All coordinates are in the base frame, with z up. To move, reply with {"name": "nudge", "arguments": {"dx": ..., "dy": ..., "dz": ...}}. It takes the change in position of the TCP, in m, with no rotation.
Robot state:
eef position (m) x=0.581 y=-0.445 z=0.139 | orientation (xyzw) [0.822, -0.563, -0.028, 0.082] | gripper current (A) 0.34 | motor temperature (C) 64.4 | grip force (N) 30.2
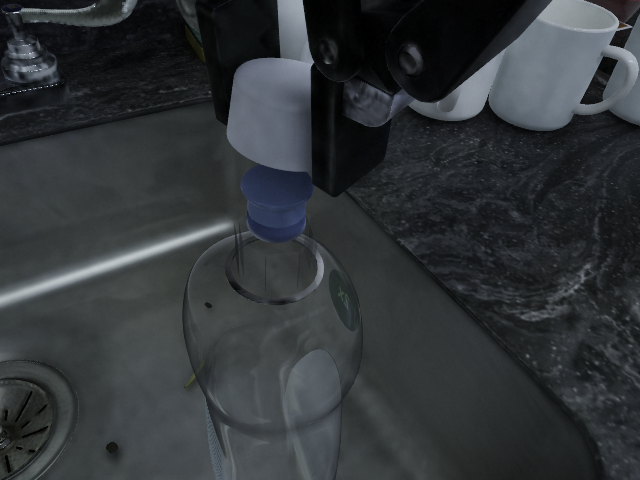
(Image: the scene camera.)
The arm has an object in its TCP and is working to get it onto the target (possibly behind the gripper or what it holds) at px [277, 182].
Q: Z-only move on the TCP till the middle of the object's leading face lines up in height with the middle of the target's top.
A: {"name": "nudge", "arguments": {"dx": 0.000, "dy": 0.000, "dz": -0.009}}
